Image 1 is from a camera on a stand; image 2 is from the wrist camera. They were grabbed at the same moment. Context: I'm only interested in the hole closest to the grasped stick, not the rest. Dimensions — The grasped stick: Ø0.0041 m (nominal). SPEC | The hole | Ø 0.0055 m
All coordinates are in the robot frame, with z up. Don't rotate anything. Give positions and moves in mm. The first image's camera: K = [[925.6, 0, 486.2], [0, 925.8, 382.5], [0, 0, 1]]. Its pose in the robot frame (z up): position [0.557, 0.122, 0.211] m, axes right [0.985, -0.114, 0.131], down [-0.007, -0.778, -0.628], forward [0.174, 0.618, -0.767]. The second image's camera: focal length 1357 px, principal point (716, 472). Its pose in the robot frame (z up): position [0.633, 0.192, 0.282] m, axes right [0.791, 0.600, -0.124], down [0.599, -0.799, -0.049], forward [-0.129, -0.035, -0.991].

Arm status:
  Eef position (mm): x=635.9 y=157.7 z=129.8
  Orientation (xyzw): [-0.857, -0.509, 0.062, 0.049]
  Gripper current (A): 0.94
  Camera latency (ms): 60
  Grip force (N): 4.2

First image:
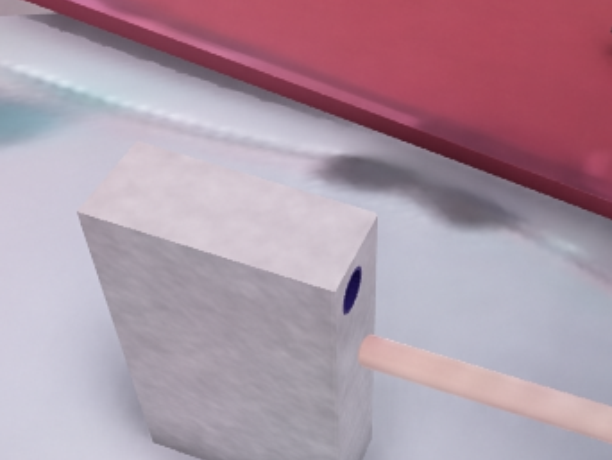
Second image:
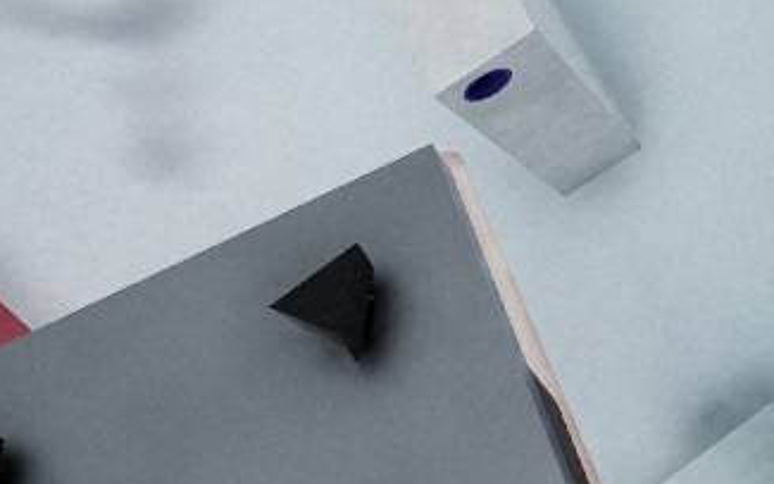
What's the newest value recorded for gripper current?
0.94 A
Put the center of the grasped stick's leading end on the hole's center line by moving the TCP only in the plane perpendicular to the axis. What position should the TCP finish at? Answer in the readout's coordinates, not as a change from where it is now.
x=639.5 y=166.1 z=129.6
